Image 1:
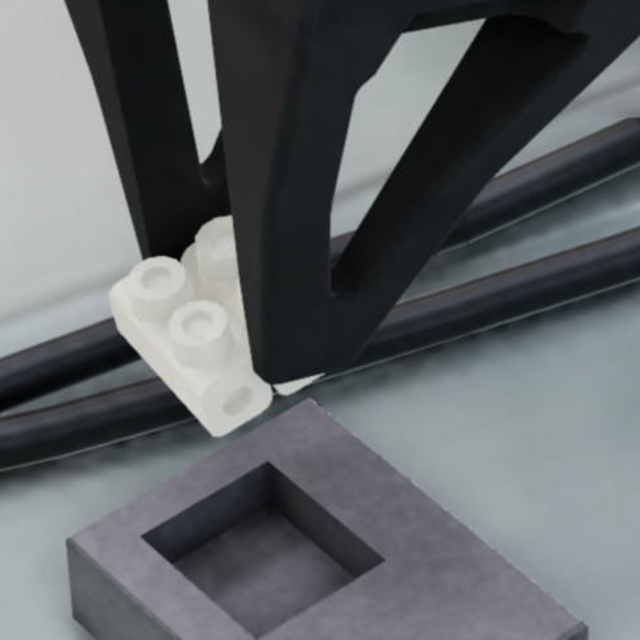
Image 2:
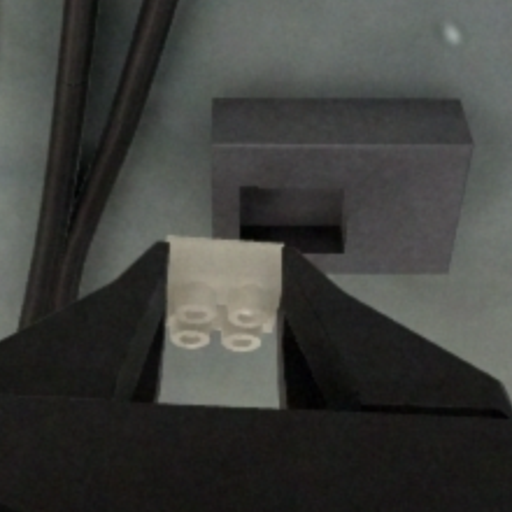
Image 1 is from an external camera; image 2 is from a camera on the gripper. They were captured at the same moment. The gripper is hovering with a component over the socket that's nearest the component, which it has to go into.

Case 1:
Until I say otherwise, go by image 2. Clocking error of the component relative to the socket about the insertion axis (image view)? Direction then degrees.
CW 7 deg
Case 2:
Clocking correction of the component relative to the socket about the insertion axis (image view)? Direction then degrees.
CCW 7 deg
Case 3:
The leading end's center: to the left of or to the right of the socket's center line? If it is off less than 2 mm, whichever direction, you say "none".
left
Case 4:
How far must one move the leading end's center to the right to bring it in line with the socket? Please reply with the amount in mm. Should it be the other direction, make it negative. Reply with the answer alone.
16.4
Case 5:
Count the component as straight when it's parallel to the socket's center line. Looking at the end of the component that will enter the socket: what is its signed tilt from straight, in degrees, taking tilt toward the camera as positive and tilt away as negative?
10°
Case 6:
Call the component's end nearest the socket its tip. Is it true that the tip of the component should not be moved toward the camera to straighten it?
Yes
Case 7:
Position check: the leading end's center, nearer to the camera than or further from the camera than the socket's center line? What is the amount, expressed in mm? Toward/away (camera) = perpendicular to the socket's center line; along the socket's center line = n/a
nearer, 9.5 mm
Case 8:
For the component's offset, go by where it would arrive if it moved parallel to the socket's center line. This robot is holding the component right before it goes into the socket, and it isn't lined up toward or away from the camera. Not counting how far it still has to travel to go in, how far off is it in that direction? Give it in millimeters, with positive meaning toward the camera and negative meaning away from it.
+9.5 mm
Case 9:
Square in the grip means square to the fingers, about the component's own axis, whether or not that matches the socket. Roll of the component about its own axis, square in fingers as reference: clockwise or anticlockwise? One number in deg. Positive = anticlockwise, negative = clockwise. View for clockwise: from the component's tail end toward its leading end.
-4
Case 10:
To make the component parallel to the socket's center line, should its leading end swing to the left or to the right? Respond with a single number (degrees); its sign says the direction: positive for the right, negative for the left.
-1
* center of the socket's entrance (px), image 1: [262, 548]
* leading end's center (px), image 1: [230, 351]
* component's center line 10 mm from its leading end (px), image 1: [217, 302]
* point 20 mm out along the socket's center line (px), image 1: [257, 440]
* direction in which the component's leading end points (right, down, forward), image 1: [0.19, 0.66, 0.72]
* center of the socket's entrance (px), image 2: [293, 221]
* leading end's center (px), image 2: [220, 261]
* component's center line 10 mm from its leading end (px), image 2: [219, 307]
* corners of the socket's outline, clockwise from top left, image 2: [240, 187], [351, 187], [344, 253], [239, 253]
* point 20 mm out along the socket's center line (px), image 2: [298, 294]
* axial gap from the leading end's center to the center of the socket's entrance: 18.8 mm
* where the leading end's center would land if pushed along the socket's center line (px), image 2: [221, 194]
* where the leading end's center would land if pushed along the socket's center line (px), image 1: [235, 452]
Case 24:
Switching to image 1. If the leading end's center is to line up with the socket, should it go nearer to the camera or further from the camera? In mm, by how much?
nearer, 18.7 mm
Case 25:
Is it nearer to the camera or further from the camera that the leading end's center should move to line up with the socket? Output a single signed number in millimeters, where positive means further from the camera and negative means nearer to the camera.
-18.7
